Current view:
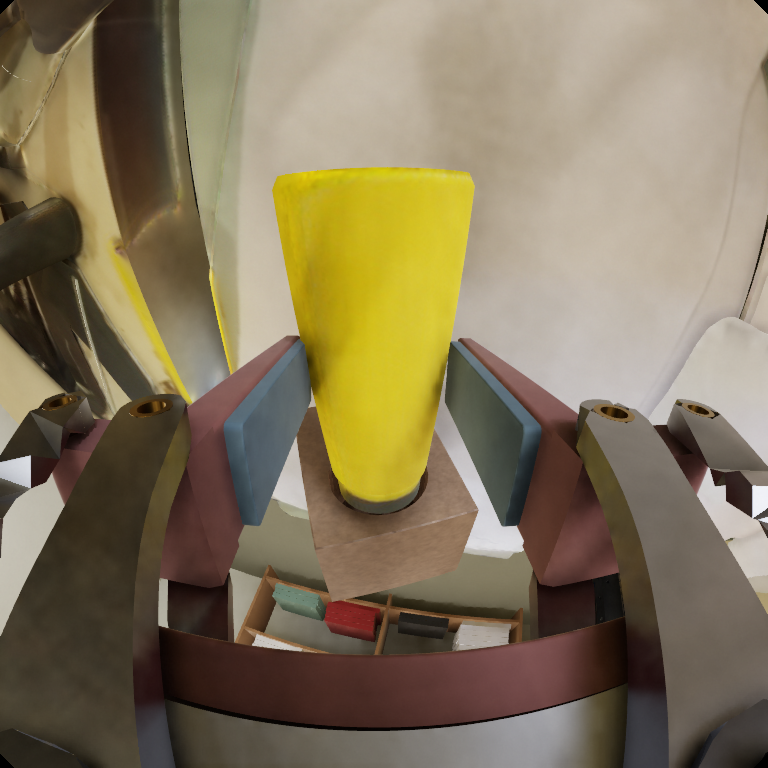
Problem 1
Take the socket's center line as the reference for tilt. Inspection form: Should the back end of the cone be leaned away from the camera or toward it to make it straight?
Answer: The back end should be leaned 5° toward the camera.
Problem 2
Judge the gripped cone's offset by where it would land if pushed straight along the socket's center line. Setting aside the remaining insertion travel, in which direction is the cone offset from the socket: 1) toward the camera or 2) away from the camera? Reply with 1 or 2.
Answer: 1
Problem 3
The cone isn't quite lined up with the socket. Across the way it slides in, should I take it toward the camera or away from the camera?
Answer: away
